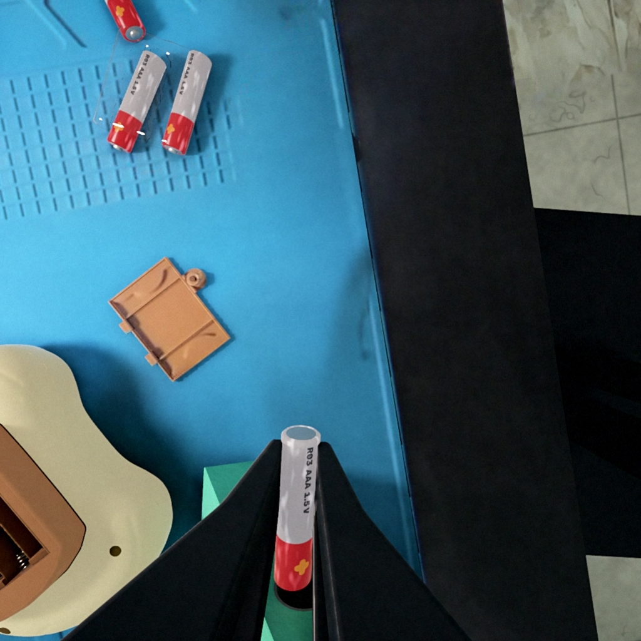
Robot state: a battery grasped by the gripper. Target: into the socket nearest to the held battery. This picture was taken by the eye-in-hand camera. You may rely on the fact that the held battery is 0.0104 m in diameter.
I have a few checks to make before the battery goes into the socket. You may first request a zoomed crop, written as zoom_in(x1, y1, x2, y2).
zoom_in(200, 421, 420, 641)
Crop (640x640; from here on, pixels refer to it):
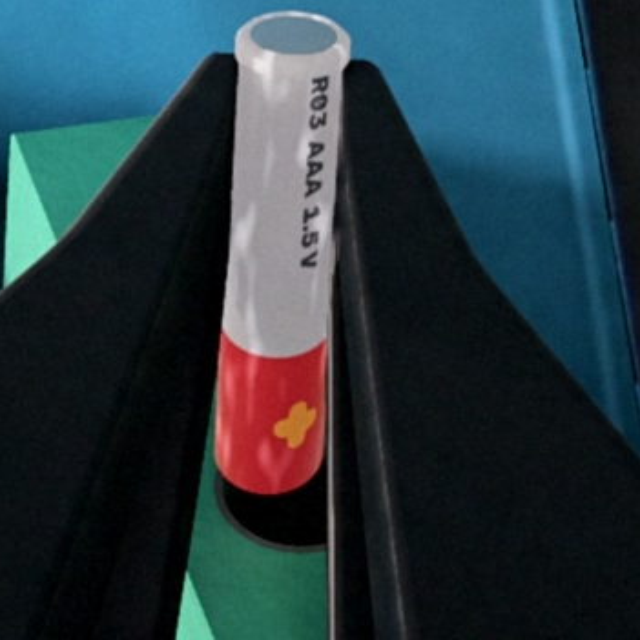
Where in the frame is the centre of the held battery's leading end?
[267, 463]
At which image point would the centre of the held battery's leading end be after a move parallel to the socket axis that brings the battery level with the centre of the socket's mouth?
[266, 483]
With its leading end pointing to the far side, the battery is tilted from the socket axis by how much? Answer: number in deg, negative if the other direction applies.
5
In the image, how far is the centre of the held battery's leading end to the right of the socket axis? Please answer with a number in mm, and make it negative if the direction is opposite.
-3.1
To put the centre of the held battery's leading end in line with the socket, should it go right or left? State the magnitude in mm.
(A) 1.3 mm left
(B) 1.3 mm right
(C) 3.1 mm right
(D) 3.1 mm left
C
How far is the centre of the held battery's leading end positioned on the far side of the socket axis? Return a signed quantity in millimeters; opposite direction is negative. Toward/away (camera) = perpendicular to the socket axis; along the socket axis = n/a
-0.1
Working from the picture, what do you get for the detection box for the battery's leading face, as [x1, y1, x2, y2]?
[214, 422, 320, 508]
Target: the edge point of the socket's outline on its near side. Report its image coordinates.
[295, 546]
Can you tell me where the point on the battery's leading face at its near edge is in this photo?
[264, 508]
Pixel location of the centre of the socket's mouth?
[298, 484]
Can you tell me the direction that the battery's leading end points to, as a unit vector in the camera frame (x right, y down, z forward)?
[-0.06, 0.99, 0.15]
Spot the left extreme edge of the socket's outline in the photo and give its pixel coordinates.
[222, 480]
